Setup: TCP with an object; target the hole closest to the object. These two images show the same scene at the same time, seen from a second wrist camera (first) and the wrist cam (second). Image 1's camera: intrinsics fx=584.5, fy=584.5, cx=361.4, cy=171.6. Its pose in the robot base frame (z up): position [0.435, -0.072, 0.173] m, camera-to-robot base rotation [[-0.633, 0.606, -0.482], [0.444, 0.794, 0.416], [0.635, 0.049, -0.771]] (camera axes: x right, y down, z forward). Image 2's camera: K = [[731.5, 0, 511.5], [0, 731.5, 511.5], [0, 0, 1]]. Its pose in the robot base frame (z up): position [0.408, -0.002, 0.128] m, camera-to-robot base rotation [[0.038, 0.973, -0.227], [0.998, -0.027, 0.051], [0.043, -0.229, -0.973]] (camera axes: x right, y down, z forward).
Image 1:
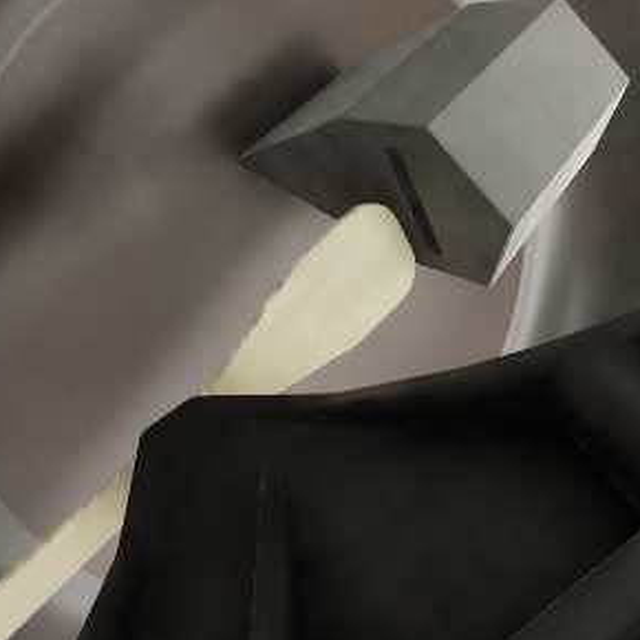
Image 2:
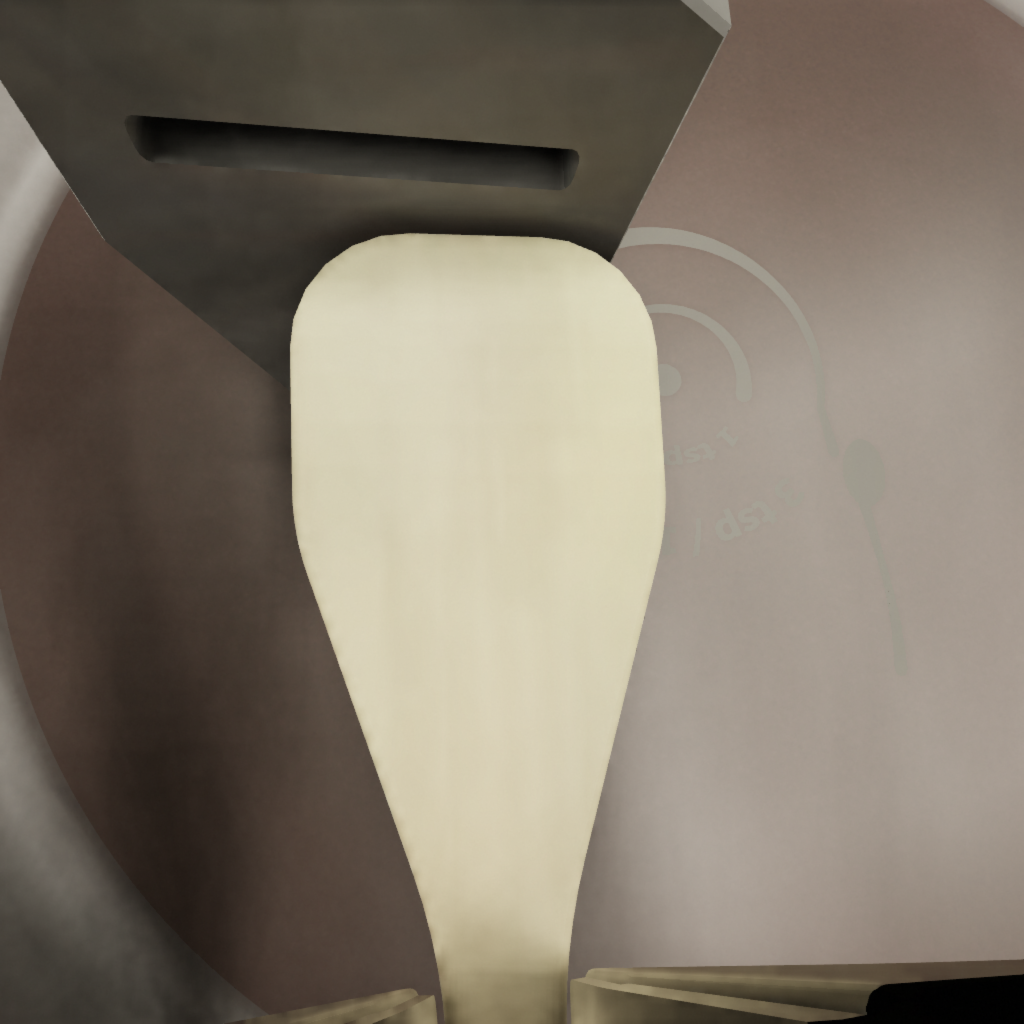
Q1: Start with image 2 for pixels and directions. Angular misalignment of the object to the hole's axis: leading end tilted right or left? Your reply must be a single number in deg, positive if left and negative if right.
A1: 1.1
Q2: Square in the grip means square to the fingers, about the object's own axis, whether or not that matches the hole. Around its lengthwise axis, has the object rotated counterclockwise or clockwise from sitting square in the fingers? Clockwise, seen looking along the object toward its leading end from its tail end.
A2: clockwise
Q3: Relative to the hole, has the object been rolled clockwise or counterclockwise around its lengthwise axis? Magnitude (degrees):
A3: counterclockwise, 0.6°
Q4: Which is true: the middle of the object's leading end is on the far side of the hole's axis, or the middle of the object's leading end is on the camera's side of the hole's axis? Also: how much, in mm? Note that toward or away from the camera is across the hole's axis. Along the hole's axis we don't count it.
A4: far side, 6 mm
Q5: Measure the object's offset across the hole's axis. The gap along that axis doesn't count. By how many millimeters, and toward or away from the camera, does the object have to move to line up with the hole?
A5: 6 mm toward the camera.
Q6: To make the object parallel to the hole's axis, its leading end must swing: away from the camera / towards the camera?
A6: away
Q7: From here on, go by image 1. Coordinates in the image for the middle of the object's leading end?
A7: [402, 233]
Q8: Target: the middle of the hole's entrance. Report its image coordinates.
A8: [414, 204]
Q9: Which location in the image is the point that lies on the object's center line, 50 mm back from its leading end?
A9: [228, 396]
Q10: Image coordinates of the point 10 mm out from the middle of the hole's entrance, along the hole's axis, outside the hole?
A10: [386, 234]
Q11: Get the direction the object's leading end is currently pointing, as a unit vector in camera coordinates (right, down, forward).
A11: [0.71, -0.60, 0.37]
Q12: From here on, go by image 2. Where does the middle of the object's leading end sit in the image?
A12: [475, 238]
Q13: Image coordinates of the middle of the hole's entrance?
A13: [363, 155]
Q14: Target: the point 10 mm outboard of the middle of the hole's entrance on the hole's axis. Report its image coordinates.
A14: [362, 285]
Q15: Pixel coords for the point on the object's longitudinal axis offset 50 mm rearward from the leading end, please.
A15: [501, 904]
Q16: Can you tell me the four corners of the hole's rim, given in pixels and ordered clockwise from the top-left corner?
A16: [118, 113], [583, 150], [569, 191], [141, 161]
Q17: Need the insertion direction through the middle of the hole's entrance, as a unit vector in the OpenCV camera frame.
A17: [-0.04, -0.97, 0.23]
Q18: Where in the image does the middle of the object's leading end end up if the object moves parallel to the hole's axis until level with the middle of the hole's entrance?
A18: [474, 214]
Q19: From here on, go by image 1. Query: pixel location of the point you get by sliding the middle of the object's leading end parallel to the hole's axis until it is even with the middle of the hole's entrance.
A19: [408, 227]
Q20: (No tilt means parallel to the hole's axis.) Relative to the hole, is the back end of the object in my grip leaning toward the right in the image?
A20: No
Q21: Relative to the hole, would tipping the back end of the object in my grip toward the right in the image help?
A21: Yes
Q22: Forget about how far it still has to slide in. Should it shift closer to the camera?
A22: Yes
